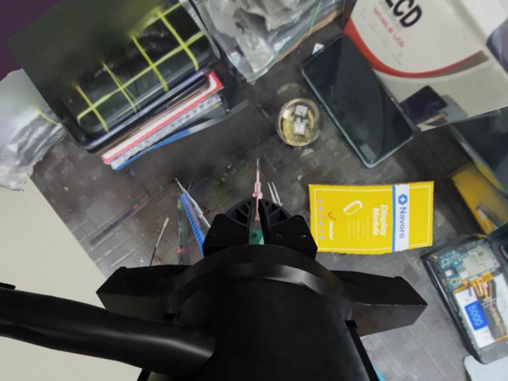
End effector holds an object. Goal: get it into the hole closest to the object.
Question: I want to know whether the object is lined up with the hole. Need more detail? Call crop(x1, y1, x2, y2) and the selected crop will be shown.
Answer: crop(230, 160, 330, 260)
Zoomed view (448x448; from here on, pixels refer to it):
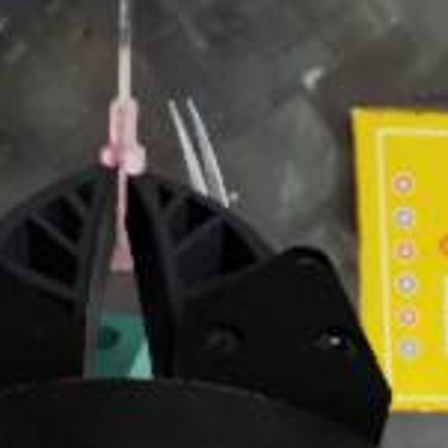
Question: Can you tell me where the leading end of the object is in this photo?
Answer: (121, 259)
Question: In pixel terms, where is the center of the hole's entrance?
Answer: (99, 336)
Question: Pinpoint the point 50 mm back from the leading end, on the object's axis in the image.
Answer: (125, 61)
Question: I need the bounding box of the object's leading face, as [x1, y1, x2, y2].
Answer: [100, 250, 141, 270]
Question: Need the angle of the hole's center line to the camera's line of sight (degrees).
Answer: 55°
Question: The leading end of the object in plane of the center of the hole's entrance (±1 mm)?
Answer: No
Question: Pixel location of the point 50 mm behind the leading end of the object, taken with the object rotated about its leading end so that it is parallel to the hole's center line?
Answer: (119, 61)
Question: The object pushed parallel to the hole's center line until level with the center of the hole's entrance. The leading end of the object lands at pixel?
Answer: (121, 344)
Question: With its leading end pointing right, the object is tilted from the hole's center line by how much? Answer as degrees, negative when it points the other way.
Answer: -1
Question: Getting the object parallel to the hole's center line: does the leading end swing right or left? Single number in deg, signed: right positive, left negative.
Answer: 1
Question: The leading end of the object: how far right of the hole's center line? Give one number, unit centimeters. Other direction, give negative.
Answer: 0.6
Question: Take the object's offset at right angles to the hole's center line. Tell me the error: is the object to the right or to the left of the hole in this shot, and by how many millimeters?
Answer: To the right, 6 millimeters
